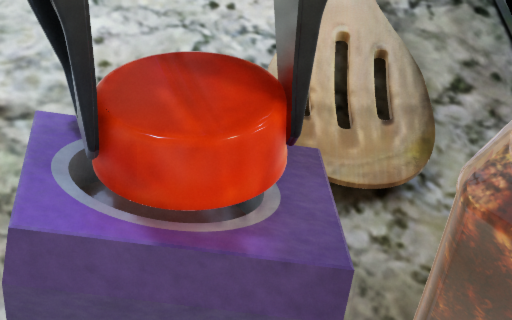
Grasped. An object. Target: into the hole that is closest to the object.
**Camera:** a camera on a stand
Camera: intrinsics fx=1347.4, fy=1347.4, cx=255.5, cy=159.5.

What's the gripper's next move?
Swing the object's tail end 9° to the right and 9° away from the viewer, pivoting on its leading end. Shift the object 6 mm to the left and 2 mm toward the viewer. Then guide it straight in.
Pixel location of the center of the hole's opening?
(167, 178)
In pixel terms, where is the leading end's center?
(190, 158)
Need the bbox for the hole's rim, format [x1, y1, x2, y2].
[68, 139, 263, 223]
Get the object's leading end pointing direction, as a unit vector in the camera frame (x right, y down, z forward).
[-0.01, 0.86, 0.51]
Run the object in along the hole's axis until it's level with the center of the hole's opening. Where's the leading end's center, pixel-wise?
(186, 178)
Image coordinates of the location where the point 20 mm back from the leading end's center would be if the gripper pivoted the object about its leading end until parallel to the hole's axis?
(200, 95)
